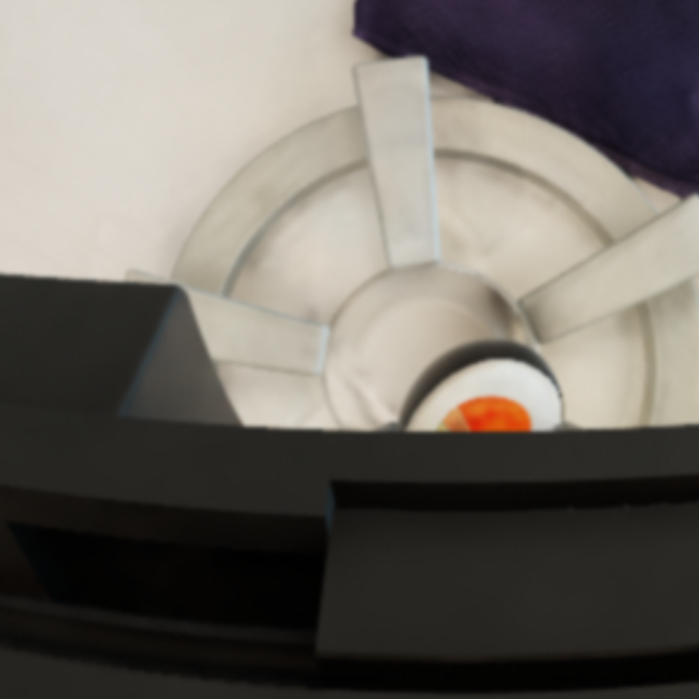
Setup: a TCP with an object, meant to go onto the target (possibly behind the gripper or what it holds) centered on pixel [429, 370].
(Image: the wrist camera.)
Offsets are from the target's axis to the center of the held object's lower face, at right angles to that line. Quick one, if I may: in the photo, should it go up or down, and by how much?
Up, 8.7 mm
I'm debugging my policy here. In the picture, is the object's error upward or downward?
Downward
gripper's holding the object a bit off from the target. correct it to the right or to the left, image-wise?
to the left
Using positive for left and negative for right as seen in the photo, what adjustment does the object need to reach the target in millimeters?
+9.4 mm
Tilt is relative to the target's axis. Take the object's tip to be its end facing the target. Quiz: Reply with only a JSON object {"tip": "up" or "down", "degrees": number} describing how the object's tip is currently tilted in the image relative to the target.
{"tip": "up", "degrees": 8}
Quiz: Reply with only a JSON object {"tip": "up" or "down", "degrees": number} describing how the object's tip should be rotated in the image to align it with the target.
{"tip": "down", "degrees": 8}
